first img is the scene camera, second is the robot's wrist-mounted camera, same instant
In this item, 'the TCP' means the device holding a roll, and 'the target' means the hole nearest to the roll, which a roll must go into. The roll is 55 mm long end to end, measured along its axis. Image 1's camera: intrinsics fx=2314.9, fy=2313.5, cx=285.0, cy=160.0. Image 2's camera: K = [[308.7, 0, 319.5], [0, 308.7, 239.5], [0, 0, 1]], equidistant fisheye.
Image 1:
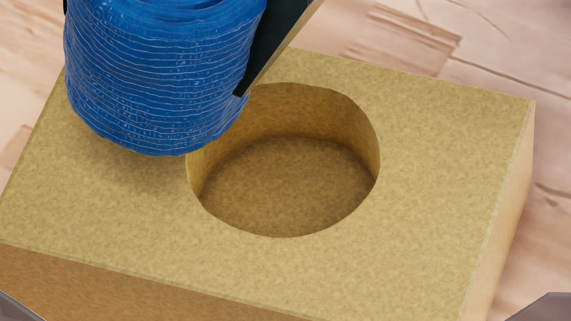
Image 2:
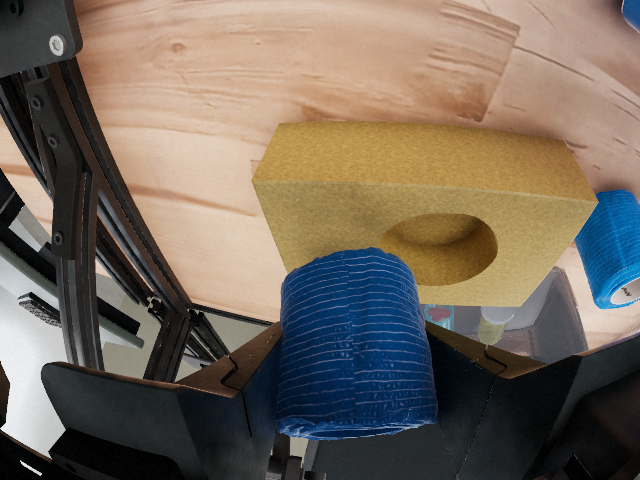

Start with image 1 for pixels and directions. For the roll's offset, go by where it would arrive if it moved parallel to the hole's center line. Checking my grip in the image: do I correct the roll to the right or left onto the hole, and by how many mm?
Right, 31 mm
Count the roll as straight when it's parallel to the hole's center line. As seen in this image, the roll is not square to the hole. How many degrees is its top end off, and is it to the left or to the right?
10 degrees, to the right
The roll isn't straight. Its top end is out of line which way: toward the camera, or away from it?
toward
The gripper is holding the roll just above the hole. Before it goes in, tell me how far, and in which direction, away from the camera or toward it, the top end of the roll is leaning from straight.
3 degrees, toward the camera
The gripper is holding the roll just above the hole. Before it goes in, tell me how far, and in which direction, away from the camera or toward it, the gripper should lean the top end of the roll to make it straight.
3 degrees, away from the camera
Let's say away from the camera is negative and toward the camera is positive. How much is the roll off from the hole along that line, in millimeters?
-16 mm
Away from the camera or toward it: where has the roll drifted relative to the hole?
Away from it
